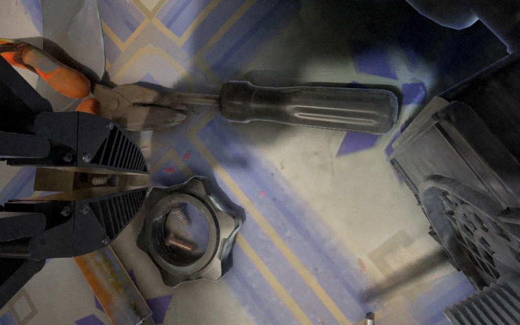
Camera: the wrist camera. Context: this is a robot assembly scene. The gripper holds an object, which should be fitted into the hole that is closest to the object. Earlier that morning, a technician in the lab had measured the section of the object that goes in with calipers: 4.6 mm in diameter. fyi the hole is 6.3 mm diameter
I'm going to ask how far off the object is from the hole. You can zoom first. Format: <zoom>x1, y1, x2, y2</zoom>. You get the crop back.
<zoom>50, 120, 150, 220</zoom>
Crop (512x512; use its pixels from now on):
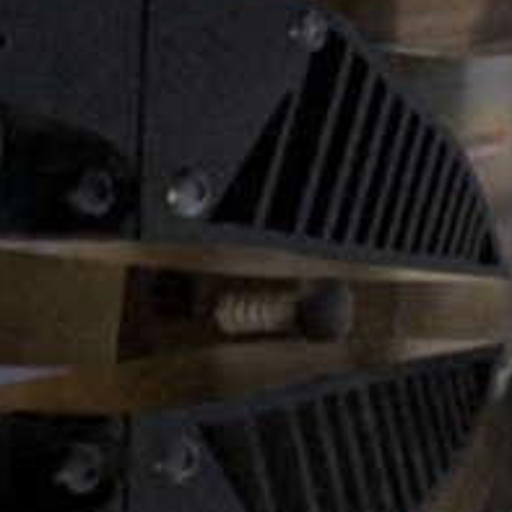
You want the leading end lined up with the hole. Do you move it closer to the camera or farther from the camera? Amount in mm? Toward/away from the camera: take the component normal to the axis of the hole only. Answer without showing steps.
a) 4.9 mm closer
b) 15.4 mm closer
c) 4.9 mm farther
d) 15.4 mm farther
a
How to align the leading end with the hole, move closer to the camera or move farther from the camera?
closer
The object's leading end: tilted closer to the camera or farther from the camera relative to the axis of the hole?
closer
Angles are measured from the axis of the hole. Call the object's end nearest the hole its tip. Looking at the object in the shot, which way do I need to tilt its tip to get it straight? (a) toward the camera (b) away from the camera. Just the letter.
b
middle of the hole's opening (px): (174, 294)
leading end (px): (216, 313)
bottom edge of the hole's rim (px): (173, 322)
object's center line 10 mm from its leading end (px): (292, 309)
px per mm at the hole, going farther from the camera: 7.5
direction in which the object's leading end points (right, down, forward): [-0.98, 0.05, 0.19]
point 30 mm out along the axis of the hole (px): (394, 298)
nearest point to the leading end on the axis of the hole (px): (181, 295)
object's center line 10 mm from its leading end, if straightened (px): (286, 315)
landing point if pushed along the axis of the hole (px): (209, 313)
